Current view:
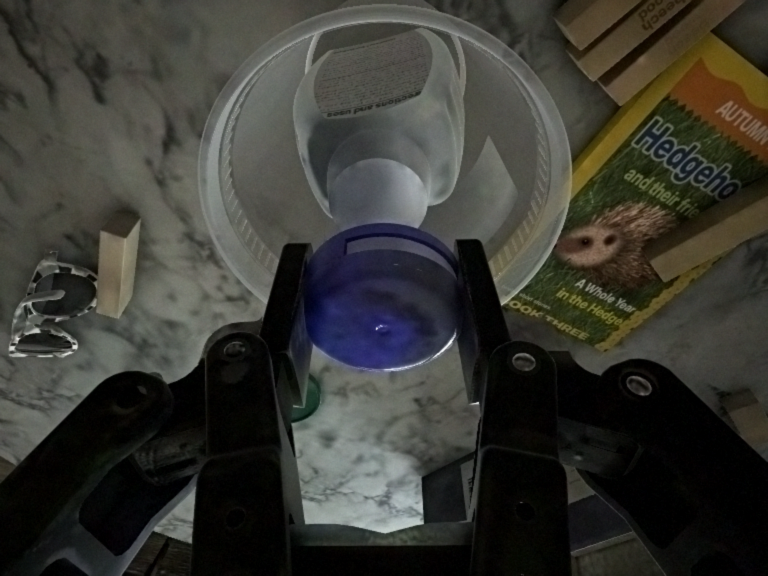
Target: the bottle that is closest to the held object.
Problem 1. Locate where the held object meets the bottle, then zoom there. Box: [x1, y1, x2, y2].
[250, 80, 510, 340]
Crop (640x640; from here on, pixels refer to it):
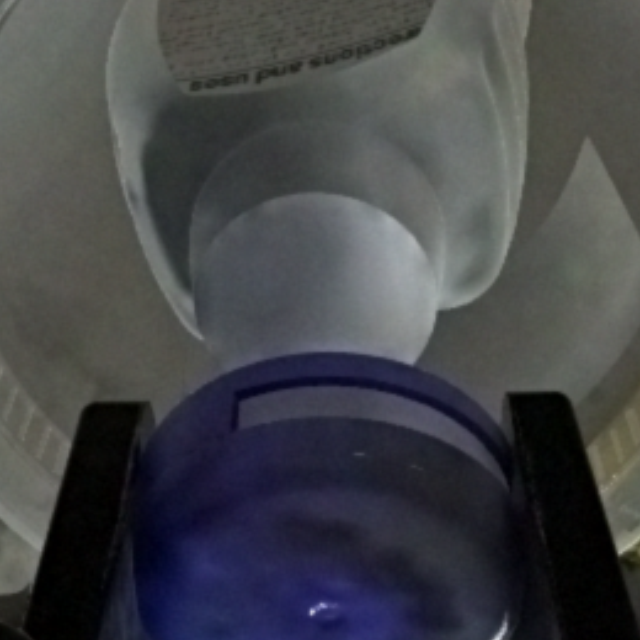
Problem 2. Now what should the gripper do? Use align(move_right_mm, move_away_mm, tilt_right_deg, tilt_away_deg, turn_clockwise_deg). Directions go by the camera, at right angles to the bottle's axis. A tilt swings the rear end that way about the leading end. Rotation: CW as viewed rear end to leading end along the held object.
align(-2.0, -4.2, 0, -6, 0)
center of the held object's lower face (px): [328, 501]
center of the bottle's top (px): [315, 306]
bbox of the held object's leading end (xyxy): [138, 349, 519, 621]
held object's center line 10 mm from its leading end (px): [328, 572]
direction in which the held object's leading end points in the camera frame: [0.00, -0.71, 0.70]
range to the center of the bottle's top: 14.9 cm
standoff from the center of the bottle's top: 33.0 mm
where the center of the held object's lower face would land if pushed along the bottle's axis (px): [330, 336]
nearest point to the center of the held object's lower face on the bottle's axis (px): [310, 469]
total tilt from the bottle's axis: 6°
